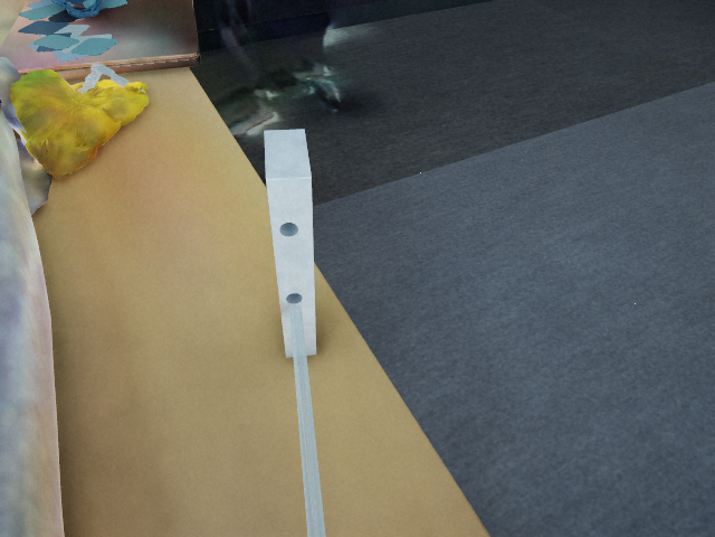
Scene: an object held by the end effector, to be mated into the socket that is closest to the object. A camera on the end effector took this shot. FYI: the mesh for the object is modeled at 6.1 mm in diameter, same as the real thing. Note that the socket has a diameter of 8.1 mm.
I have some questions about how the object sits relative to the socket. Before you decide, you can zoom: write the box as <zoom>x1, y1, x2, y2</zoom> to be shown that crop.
<zoom>240, 260, 360, 380</zoom>
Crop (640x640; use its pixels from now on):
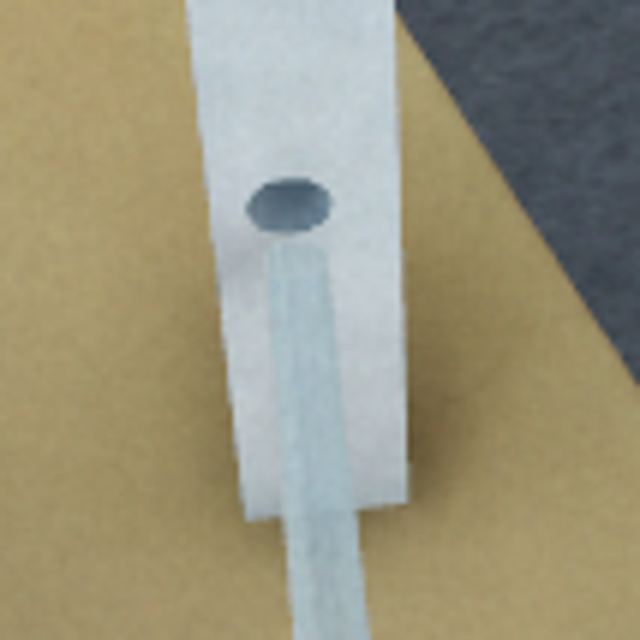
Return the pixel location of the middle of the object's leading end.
(295, 259)
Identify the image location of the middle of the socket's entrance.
(289, 206)
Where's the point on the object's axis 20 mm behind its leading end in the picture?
(311, 429)
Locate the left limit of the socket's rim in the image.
(245, 210)
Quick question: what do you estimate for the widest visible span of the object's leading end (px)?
66
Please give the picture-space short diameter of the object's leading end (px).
42
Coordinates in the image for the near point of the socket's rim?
(287, 178)
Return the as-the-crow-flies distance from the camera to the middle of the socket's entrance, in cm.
23.8 cm
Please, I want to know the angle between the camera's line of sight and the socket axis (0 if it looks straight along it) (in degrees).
50
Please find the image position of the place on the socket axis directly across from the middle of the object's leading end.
(291, 235)
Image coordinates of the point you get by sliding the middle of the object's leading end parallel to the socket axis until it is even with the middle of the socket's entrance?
(293, 231)
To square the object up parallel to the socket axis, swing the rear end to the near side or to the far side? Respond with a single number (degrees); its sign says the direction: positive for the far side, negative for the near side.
1
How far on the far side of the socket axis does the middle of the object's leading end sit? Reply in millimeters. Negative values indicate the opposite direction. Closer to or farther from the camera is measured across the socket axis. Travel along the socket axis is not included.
3.6
